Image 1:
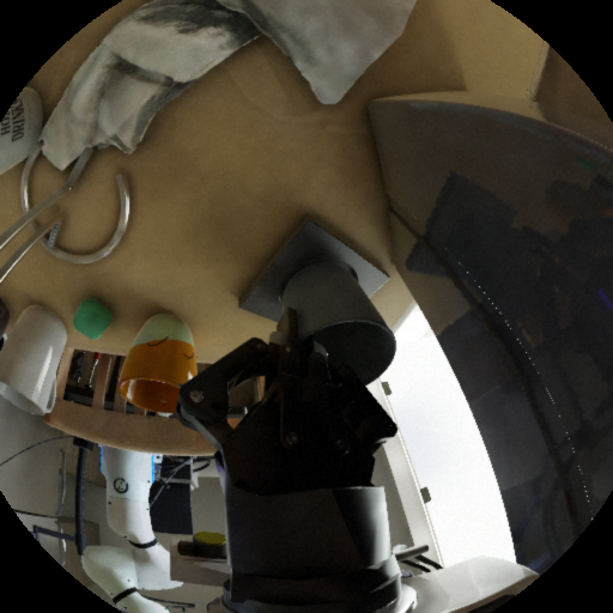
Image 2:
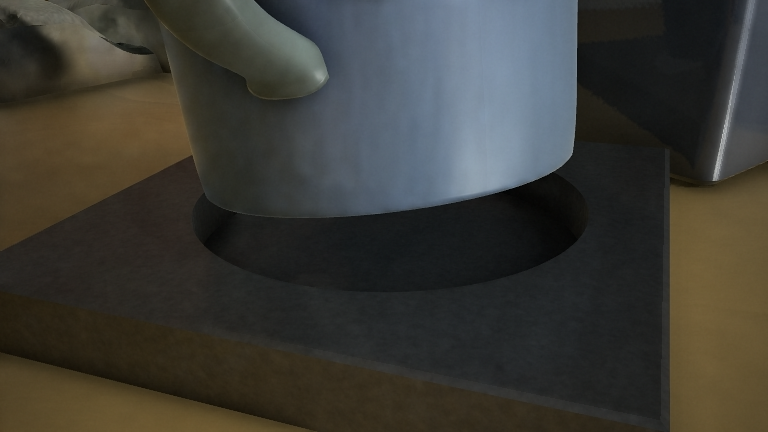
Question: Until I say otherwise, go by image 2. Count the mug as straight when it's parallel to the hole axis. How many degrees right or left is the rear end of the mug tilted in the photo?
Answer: 6° left.
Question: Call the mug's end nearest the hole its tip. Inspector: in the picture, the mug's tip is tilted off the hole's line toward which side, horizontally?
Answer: Right
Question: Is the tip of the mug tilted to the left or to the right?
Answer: The tip is tilted to the right.
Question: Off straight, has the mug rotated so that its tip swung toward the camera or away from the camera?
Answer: Toward the camera
